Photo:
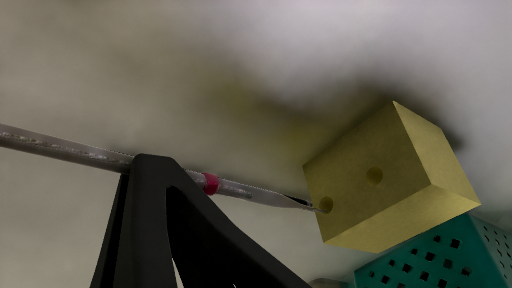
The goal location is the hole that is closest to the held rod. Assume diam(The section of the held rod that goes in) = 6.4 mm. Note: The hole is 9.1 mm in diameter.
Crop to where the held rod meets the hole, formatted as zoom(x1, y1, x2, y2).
zoom(250, 180, 350, 280)
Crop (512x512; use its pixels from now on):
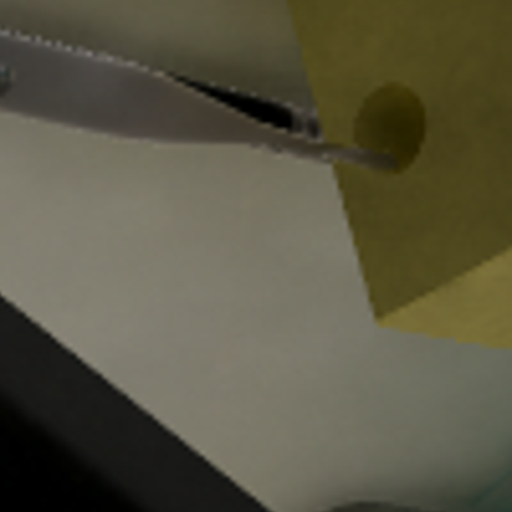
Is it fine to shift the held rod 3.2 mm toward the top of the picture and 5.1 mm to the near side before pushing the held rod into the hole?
No. That move goes the wrong way. Shift the held rod 3.2 mm toward the top of the picture and 5.1 mm to the far side. Then slide it straight in.
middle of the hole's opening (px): [389, 129]
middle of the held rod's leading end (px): [395, 165]
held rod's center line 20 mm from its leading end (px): [251, 131]
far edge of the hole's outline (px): [355, 120]
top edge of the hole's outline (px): [400, 83]
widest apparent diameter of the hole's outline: 94 px
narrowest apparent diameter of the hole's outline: 71 px
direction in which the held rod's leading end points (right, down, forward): [0.74, 0.25, 0.62]
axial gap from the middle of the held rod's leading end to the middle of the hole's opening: 3.7 mm
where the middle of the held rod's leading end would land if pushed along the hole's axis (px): [421, 172]
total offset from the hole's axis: 6.0 mm
